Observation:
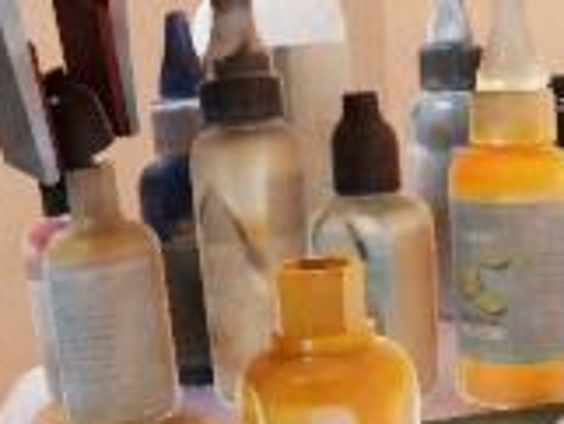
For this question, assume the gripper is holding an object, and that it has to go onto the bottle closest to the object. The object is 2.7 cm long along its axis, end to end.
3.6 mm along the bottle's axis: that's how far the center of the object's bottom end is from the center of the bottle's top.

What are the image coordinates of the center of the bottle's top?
(89, 166)

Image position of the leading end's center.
(84, 154)

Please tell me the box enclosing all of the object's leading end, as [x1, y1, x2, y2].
[52, 138, 116, 171]

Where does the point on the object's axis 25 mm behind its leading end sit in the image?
(48, 78)

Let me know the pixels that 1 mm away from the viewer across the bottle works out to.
0.3

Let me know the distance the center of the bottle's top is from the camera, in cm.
34.3 cm

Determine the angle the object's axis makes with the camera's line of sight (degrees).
80 degrees

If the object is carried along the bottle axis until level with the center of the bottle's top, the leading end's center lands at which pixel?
(86, 166)

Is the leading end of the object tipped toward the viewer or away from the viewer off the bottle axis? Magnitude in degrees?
away, 6 degrees

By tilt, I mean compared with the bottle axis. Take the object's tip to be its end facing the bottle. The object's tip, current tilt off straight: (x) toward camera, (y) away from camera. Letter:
y

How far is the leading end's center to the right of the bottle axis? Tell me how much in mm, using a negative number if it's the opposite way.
-0.8

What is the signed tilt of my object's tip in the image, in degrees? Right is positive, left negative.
17°

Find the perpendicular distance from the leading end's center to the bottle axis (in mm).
0.9 mm

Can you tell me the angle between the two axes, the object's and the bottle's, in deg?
18 degrees
